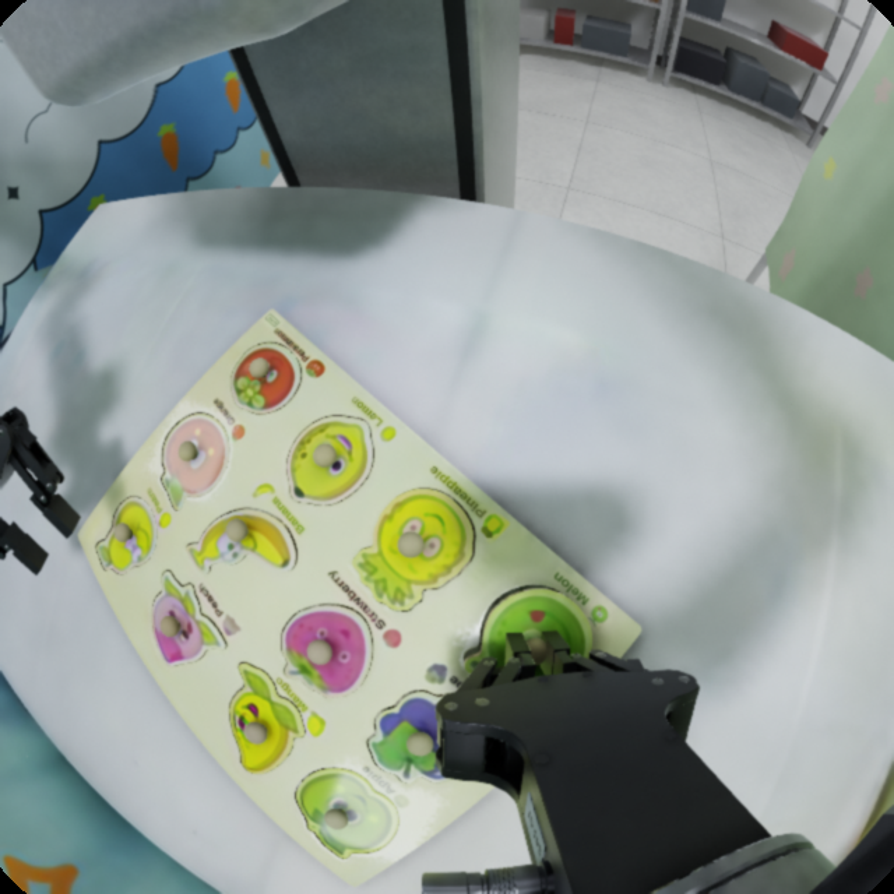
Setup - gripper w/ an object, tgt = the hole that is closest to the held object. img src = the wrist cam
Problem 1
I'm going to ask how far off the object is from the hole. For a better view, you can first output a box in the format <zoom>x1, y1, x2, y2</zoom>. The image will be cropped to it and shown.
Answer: <zoom>410, 520, 680, 790</zoom>
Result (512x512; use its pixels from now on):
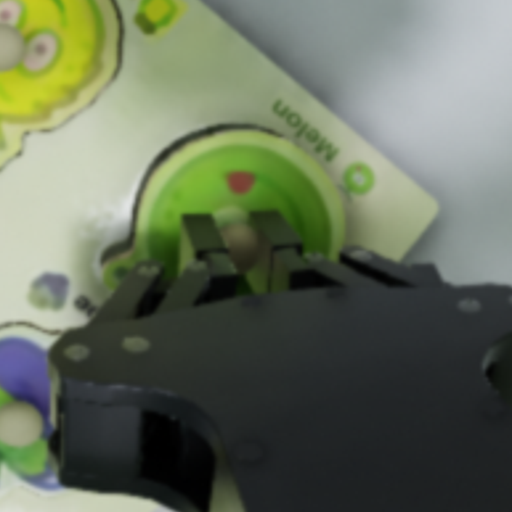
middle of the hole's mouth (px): (221, 244)
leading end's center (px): (223, 251)
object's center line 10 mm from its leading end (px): (232, 263)
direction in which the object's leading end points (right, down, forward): [-0.03, 0.19, 0.98]

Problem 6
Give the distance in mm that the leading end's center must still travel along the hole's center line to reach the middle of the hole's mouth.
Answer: Can't tell exactly from nearly end-on: roughly 0 to 11 mm. A side view would settle it.
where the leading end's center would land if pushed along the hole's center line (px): (221, 247)
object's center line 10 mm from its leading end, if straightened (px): (228, 258)
